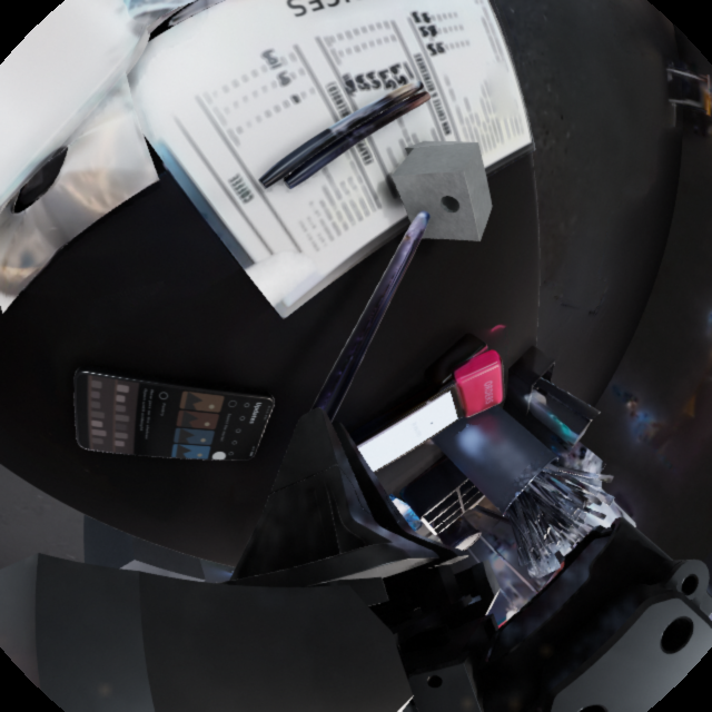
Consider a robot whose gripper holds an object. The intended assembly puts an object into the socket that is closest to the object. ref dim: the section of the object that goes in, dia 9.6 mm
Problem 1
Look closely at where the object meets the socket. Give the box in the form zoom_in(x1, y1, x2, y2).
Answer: zoom_in(350, 140, 470, 260)
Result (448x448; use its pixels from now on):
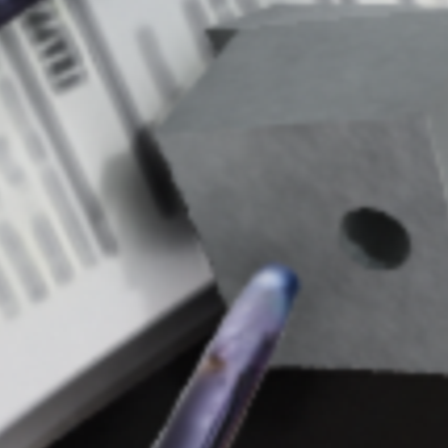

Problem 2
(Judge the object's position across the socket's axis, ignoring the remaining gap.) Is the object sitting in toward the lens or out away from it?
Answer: out

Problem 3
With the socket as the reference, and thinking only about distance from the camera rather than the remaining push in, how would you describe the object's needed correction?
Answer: Closer to the camera

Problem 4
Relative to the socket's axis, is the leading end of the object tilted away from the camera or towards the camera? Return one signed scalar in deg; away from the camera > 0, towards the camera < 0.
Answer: 2.3

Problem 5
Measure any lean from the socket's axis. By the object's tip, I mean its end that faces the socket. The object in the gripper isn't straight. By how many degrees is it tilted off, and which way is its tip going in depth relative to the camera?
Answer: 2.3°, tip away from the camera

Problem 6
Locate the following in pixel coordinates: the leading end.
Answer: (278, 279)

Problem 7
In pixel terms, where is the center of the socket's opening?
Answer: (373, 239)

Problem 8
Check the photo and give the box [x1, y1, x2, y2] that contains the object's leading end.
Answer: [256, 260, 302, 298]

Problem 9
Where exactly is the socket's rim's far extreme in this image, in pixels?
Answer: (358, 264)

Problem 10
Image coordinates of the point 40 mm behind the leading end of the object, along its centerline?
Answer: (199, 432)

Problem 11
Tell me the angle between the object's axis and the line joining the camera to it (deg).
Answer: 40.2 degrees

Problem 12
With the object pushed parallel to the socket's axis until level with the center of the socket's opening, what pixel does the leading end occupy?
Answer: (291, 257)

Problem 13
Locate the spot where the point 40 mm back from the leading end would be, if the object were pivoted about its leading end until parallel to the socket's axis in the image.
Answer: (188, 434)
